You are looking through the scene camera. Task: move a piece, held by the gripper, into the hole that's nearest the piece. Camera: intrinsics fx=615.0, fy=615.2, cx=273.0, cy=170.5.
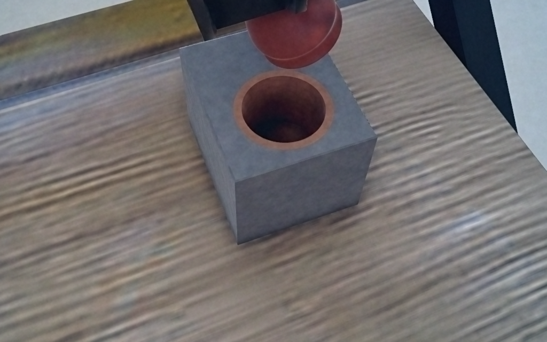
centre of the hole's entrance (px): x=283, y=108
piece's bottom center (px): x=301, y=32
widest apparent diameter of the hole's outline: 84 px
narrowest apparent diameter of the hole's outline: 66 px
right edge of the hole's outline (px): x=325, y=111
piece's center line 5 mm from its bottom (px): x=295, y=22
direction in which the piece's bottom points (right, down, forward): [0.41, 0.36, 0.84]
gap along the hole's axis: 35.8 mm
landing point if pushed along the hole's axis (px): x=294, y=110
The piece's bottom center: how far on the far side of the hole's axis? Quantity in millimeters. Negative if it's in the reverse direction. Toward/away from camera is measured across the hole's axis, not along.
-0.5
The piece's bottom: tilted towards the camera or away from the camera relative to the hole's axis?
away
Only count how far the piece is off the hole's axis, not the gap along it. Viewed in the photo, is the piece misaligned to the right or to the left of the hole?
Right
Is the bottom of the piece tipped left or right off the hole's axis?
right
